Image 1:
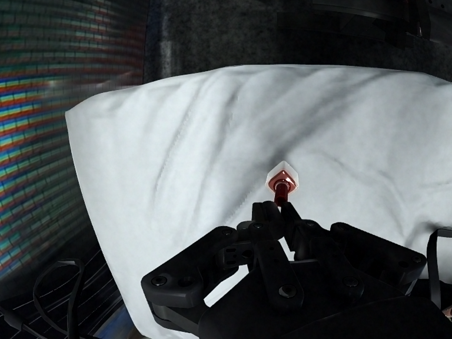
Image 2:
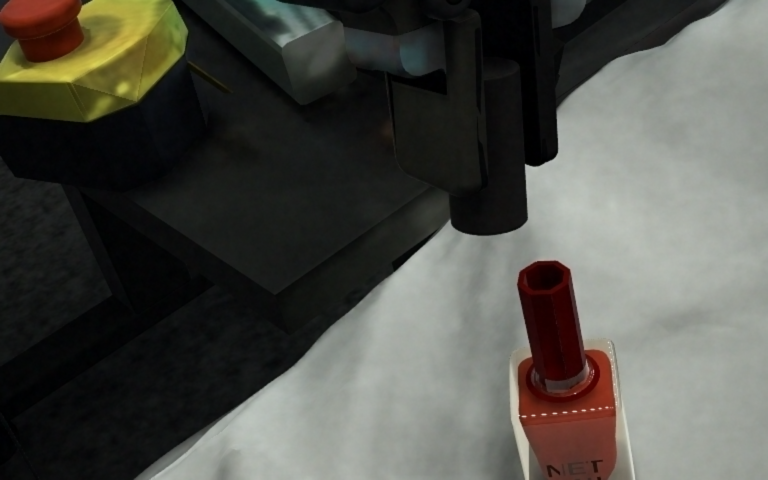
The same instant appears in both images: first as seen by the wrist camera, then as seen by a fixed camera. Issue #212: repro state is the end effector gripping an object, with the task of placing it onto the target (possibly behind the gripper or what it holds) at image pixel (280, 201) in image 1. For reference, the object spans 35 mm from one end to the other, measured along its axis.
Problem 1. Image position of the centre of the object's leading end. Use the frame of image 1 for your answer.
[267, 209]
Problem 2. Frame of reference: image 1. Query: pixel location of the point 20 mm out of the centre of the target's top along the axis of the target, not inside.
[279, 212]
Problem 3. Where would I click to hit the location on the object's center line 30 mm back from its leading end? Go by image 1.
[274, 227]
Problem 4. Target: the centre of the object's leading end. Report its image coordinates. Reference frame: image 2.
[489, 220]
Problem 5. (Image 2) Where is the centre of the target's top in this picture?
[543, 277]
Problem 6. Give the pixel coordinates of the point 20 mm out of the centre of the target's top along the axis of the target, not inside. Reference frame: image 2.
[530, 208]
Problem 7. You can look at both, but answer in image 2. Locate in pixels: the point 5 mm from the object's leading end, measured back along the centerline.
[487, 199]
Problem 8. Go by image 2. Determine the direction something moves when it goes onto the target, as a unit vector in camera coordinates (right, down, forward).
[0.22, 0.78, 0.59]
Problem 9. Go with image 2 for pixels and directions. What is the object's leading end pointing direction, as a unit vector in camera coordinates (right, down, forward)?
[0.10, 0.91, 0.40]
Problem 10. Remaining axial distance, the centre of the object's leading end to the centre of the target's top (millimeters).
22.3 mm
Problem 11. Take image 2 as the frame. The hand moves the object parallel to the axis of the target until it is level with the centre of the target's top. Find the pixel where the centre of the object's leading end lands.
[505, 297]
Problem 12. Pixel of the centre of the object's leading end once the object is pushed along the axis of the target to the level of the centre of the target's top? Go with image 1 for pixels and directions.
[270, 197]
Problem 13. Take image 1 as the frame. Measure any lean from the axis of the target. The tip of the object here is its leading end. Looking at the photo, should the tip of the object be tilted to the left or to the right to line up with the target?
To the right.
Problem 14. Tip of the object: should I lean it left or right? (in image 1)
Right.
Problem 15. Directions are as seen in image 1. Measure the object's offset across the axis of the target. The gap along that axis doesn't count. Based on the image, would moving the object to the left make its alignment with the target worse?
Yes
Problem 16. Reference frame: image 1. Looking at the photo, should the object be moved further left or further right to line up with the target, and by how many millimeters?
Further right, 10.1 mm
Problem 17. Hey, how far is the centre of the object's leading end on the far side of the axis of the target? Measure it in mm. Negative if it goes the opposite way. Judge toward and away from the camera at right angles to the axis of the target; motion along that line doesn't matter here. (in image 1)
-2.0
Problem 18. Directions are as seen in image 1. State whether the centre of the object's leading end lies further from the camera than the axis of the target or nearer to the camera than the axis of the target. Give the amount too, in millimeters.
nearer, 2.0 mm
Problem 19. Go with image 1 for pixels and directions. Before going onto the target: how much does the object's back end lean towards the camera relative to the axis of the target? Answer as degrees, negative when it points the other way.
6
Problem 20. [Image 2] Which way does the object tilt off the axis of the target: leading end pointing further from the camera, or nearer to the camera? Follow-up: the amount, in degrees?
nearer, 13°
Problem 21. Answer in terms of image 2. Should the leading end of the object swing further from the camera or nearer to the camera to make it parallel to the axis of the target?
further
